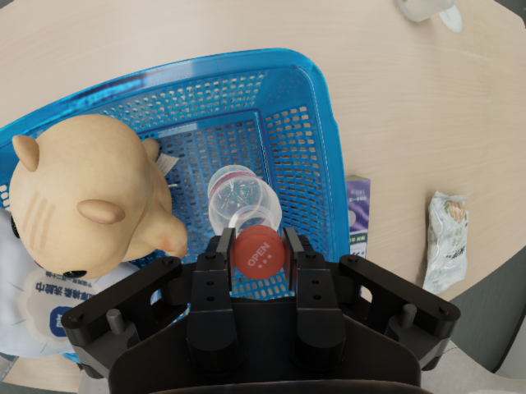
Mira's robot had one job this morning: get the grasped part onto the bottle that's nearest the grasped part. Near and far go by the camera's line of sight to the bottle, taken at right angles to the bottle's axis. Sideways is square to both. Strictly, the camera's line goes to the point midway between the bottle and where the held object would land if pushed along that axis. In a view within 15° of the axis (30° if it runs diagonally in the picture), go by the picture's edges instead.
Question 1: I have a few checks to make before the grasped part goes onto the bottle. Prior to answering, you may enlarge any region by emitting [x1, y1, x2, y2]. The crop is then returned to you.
[190, 170, 290, 270]
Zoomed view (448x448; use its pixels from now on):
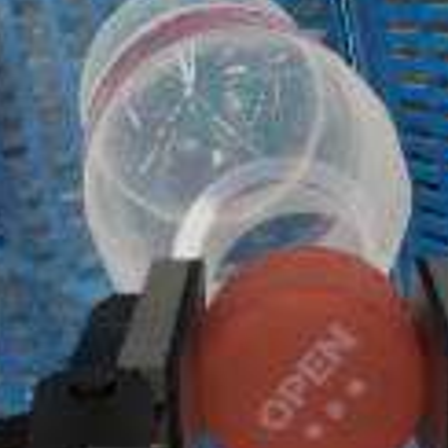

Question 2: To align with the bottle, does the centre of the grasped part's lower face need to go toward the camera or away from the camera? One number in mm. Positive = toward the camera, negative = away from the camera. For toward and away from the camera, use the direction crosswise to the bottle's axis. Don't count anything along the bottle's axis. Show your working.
Leading end at [308, 349], bottle at [282, 265]
Gap along the axis ≈ 18.2 mm
Pushed straight on, it lands at [285, 300]
Its miss has a component of 32.9 px away from the camera
Scale that way ≈ 6.33 px/mm
Offset = 32.9 / 6.33 = 5.2 mm
Answer: 5.2

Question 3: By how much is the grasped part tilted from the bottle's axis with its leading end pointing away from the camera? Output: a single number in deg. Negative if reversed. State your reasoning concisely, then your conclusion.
Leading end at [308, 349]
10 mm back along its center line: [309, 379]
If it were straight, that would be at [323, 380]
The difference has a component of 5.5 px toward the camera
At about 7.11 px/mm, that's 5.5 / 7.11 = 0.8 mm
Its back end leans asin(0.8 / 10) = 5° that way, so its leading end points away from the camera
Answer: 5

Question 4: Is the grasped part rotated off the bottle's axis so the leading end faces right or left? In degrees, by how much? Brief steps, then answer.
Leading end at [308, 349]
10 mm back along its center line: [309, 379]
If it were straight, that would be at [323, 380]
The difference has a component of 11.7 px left
At about 8.02 px/mm, that's 11.7 / 8.02 = 1.5 mm
Its back end leans asin(1.5 / 10) = 9° that way, so its leading end points right
Answer: Right, 9°

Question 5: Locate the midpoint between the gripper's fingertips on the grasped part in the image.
[308, 344]

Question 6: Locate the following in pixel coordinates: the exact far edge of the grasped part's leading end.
[350, 437]

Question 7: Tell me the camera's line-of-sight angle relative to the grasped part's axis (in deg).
23°

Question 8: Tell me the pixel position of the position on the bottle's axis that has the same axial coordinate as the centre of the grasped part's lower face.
[305, 310]
